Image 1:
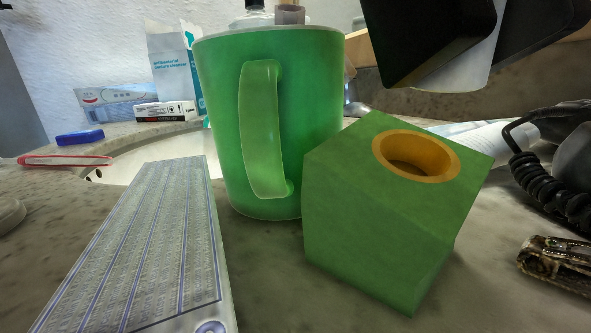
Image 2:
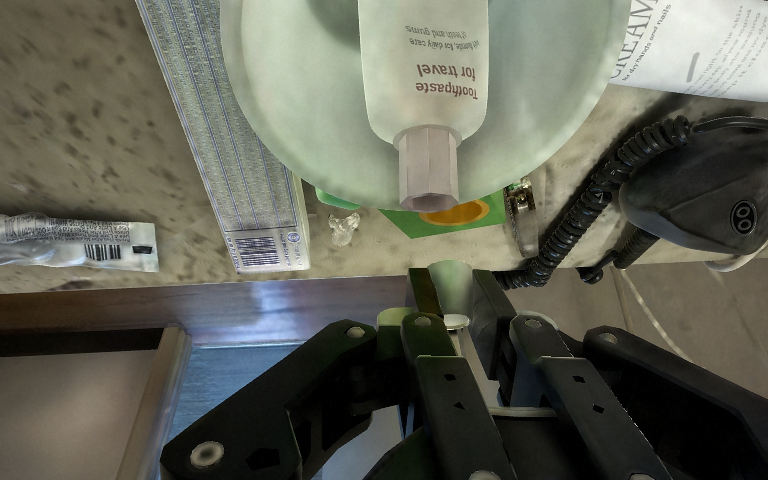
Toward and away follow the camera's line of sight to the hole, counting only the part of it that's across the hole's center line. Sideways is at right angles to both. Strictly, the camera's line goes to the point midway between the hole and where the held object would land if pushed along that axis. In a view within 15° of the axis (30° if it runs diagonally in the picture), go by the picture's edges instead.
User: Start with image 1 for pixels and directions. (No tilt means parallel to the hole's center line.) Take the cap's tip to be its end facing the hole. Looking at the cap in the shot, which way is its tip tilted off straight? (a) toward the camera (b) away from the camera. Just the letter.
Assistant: a
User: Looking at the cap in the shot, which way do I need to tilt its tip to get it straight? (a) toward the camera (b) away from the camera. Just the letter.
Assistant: b
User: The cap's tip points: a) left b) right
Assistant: b
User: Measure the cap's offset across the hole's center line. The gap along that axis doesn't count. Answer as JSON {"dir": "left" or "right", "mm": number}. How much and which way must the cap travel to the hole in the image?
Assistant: {"dir": "right", "mm": 1.0}
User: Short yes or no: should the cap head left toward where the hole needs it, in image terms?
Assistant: No
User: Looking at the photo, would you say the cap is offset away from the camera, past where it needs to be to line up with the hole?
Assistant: No
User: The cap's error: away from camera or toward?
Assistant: Toward the camera.
